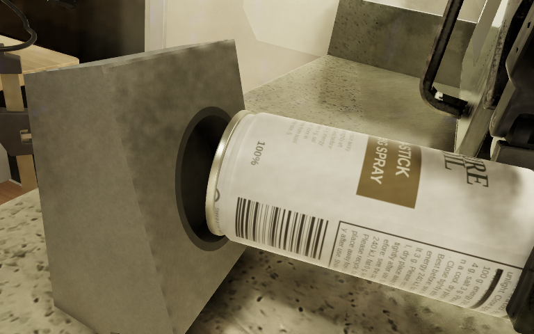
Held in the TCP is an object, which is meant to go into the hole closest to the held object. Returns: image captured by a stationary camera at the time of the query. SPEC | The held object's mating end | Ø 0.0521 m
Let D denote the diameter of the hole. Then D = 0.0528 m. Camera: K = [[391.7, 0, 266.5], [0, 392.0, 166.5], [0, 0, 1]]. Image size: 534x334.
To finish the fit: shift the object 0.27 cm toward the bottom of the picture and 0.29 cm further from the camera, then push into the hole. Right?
No. Tilt the object's rear end 13° toward the top of the picture and 10° nearer to the camera, pivoting on its leading end. Then make that move, and guide it straight in.
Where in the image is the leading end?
(231, 172)
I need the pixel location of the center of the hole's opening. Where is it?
(216, 178)
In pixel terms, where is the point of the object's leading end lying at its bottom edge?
(217, 233)
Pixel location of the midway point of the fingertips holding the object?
(514, 278)
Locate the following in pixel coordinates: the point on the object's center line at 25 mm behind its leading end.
(291, 187)
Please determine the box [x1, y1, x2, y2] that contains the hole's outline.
[180, 114, 243, 242]
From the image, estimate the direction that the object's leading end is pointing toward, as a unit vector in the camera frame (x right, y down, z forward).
[-0.95, -0.23, 0.20]
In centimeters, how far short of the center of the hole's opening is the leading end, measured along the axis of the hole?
0.83 cm
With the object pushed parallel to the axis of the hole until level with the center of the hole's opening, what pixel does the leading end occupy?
(213, 172)
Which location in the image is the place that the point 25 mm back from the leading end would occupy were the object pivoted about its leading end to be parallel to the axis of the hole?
(290, 172)
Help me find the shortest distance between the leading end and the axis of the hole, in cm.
0.40
